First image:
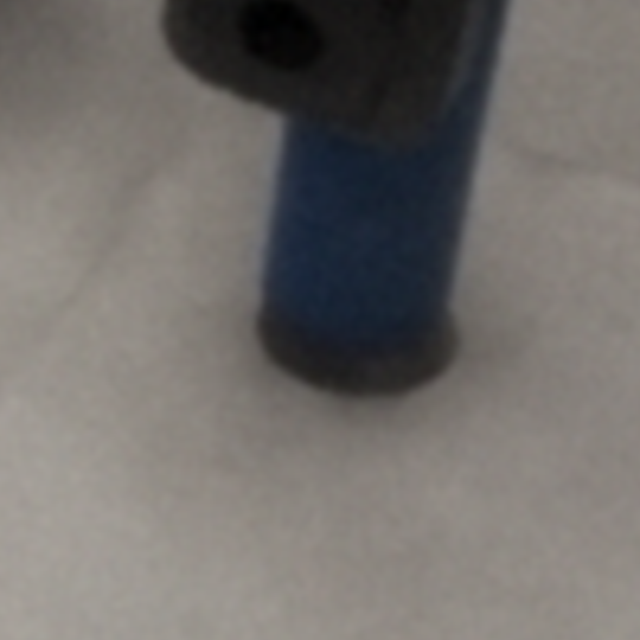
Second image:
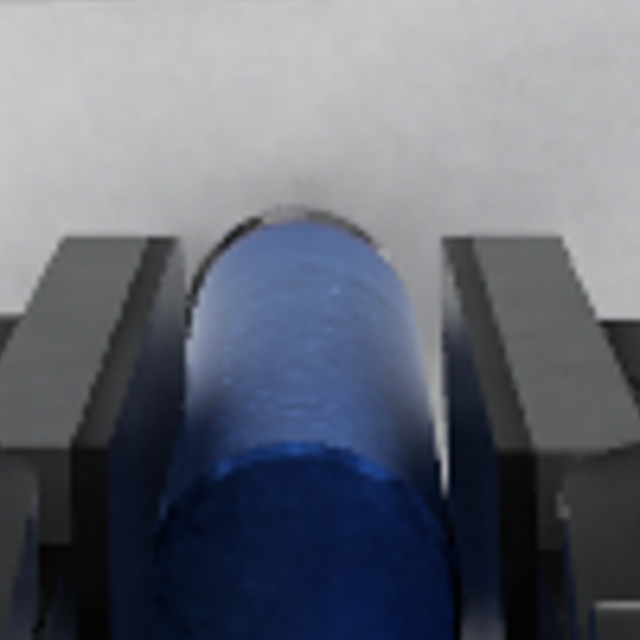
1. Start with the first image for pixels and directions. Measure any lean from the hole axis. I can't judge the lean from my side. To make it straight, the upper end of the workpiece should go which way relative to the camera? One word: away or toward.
away
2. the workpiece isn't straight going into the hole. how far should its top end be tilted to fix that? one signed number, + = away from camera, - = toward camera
+9°
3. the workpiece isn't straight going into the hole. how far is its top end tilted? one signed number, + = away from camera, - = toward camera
-9°
